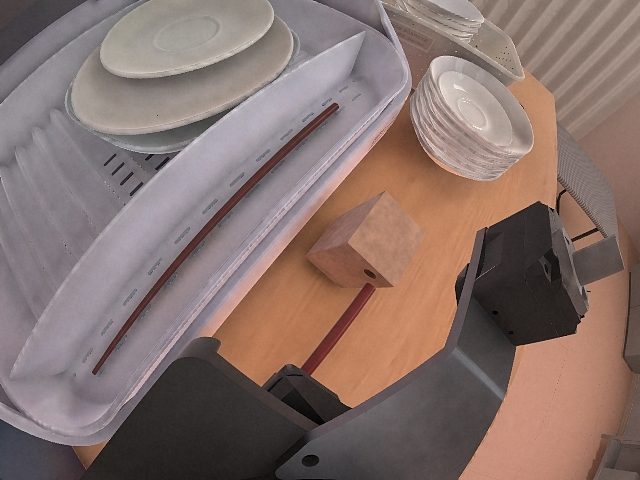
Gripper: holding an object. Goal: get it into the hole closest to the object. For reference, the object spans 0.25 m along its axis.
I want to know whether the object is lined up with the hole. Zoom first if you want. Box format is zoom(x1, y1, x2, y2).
zoom(310, 230, 410, 330)
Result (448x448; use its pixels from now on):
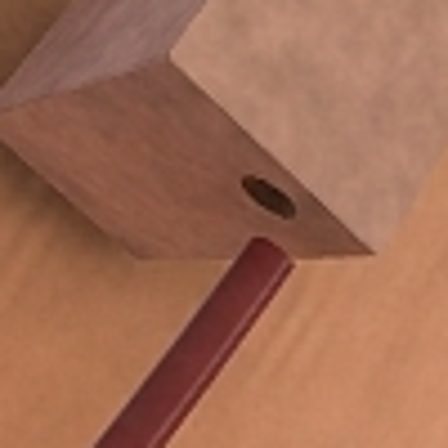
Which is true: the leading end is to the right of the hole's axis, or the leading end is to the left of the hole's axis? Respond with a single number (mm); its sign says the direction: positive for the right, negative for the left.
+4.1
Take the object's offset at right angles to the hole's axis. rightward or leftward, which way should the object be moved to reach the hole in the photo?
leftward
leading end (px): [272, 252]
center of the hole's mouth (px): [268, 197]
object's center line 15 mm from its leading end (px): [199, 353]
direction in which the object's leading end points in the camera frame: [0.61, -0.72, 0.34]
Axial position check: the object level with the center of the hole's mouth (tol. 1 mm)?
no
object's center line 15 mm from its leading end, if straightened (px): [203, 355]
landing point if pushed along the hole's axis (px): [293, 220]
